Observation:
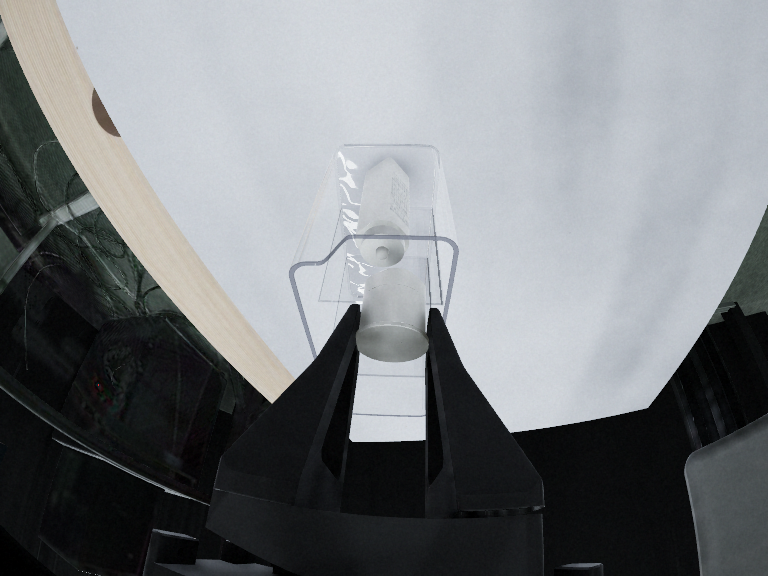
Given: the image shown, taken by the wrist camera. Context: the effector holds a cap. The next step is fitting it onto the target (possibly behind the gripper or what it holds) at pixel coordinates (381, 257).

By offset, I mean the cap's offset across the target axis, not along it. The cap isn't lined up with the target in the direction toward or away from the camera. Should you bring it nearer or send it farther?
Nearer

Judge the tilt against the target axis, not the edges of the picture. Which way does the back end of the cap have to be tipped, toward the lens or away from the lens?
Toward the lens

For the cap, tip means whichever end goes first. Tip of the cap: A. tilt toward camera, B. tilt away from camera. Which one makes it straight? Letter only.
B

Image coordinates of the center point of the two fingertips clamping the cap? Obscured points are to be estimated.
(394, 315)

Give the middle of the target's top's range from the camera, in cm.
14.9 cm

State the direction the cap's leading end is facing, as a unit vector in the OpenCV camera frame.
[0.07, -0.78, 0.63]

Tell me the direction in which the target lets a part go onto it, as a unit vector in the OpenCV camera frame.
[0.05, -0.73, 0.68]

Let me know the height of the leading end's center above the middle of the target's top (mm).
15.5

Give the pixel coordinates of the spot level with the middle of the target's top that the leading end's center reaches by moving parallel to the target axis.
(396, 261)
